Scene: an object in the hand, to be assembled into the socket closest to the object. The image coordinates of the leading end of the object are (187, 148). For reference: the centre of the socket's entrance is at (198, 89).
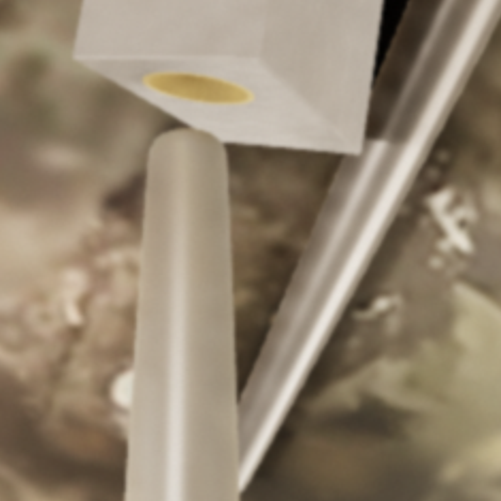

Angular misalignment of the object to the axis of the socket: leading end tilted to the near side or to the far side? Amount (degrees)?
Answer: Far side, 27°

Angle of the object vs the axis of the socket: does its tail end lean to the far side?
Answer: No

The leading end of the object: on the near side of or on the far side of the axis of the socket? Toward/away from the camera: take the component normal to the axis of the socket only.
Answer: Near side

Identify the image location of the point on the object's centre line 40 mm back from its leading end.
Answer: (183, 424)

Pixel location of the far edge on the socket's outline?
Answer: (196, 100)

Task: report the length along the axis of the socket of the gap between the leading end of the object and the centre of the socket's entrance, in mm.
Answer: 10 mm

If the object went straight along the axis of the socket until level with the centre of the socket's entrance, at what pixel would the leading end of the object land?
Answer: (198, 82)

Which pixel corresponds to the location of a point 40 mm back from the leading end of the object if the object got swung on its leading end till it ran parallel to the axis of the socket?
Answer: (140, 435)

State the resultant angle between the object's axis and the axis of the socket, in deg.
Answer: 28°
